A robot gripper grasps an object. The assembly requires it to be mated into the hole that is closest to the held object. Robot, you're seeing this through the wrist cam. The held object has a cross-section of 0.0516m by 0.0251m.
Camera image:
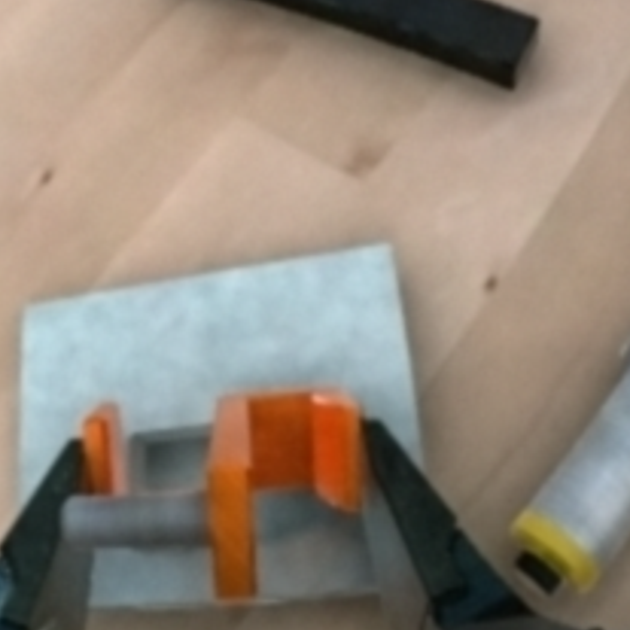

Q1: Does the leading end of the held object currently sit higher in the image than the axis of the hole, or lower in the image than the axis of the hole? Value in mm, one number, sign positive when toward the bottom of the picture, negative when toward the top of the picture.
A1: -4.5
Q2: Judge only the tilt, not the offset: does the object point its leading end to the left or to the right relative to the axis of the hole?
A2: Left
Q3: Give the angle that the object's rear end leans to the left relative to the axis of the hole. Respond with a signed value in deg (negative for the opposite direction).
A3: -11
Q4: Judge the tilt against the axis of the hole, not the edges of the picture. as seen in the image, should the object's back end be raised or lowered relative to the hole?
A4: it should be raised.
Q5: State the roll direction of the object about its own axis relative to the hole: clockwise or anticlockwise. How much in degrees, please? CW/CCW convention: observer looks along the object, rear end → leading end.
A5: 3 degrees clockwise
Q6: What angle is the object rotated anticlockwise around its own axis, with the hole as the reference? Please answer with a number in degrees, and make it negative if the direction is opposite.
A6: -3
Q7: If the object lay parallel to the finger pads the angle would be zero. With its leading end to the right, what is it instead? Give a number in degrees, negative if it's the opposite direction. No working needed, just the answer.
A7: 0
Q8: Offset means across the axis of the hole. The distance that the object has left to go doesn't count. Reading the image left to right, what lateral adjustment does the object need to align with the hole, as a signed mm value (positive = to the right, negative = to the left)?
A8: +3.0 mm
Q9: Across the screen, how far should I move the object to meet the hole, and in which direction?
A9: 3.0 mm to the right
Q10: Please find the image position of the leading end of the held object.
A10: (222, 452)
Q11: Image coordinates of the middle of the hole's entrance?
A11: (247, 480)
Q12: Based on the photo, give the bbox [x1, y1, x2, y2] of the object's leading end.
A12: [99, 385, 344, 513]
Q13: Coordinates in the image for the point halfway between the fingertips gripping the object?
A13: (221, 447)
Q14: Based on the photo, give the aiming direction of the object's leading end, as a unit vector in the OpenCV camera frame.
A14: [0.12, -0.08, 0.99]
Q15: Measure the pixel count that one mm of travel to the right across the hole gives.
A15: 4.4
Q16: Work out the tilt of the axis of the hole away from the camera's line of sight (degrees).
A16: 16
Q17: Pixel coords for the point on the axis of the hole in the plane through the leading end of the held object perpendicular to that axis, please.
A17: (236, 472)
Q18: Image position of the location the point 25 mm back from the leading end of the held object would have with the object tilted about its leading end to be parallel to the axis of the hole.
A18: (189, 424)
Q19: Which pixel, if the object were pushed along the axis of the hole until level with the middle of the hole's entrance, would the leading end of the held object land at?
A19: (233, 462)
